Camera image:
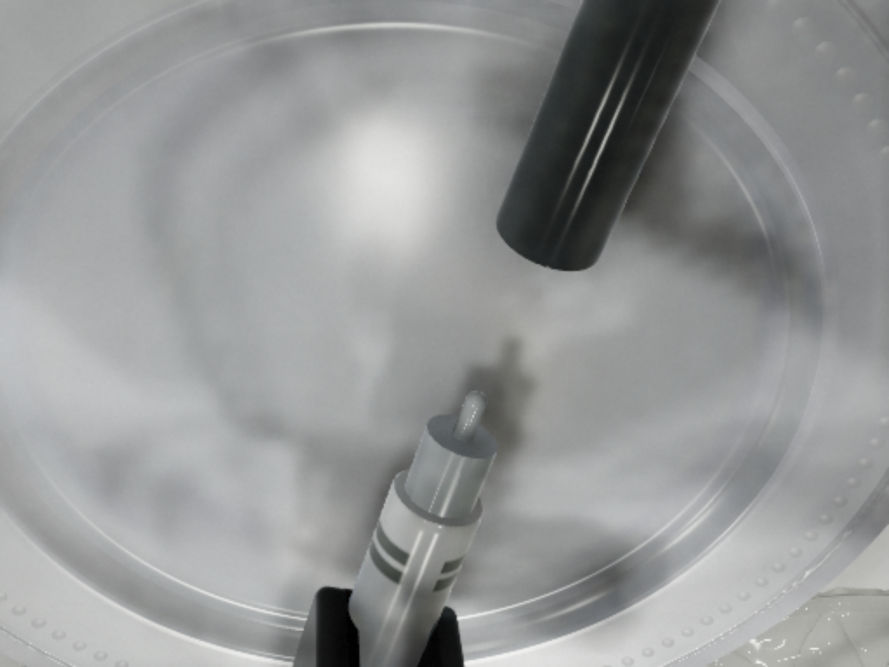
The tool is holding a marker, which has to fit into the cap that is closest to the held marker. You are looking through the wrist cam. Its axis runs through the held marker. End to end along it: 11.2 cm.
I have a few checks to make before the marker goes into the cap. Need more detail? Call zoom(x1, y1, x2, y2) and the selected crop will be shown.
zoom(290, 130, 790, 630)
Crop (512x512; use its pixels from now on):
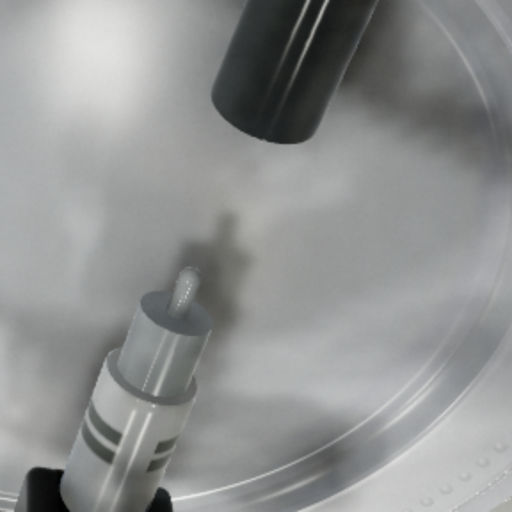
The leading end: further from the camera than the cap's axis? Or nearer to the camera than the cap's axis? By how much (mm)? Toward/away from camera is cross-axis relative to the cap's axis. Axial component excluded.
5.8 mm nearer
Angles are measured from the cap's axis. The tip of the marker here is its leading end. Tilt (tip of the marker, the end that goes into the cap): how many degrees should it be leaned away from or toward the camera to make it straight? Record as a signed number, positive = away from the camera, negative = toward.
-15°
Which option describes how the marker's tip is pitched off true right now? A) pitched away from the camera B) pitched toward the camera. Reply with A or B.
A
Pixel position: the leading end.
[194, 268]
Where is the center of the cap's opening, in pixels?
[264, 108]
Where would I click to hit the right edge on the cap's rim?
[315, 129]
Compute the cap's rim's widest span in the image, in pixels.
109
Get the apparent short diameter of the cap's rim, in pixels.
57
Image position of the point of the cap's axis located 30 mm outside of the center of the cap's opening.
[196, 266]
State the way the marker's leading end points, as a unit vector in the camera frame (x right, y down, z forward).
[0.31, -0.86, -0.41]
